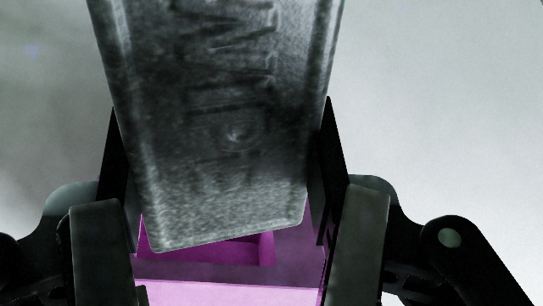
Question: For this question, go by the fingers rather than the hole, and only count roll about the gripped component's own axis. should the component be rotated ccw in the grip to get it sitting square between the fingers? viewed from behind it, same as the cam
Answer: no
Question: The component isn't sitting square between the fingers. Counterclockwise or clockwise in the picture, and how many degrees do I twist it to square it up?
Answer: Clockwise, 11°
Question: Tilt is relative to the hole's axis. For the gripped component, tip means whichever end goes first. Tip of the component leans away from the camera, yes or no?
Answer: Yes
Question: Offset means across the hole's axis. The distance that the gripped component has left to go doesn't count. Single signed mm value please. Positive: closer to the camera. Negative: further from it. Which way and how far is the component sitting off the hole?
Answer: 6
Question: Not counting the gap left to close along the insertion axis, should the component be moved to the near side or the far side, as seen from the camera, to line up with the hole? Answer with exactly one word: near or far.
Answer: far
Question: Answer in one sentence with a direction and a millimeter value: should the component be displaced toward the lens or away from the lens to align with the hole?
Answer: It should be displaced 6 mm away from the lens.
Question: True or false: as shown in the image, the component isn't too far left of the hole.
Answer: True
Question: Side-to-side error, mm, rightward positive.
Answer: 3 mm
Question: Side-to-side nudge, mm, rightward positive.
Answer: -3 mm
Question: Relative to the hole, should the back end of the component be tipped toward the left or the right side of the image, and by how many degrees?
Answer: Toward the right side, 8 degrees
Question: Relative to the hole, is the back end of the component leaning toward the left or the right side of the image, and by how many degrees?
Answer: Toward the left side, 8 degrees
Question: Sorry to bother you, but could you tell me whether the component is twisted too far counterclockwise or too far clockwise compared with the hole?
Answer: Counterclockwise
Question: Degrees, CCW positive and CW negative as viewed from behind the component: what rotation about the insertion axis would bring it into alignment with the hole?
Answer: -11°
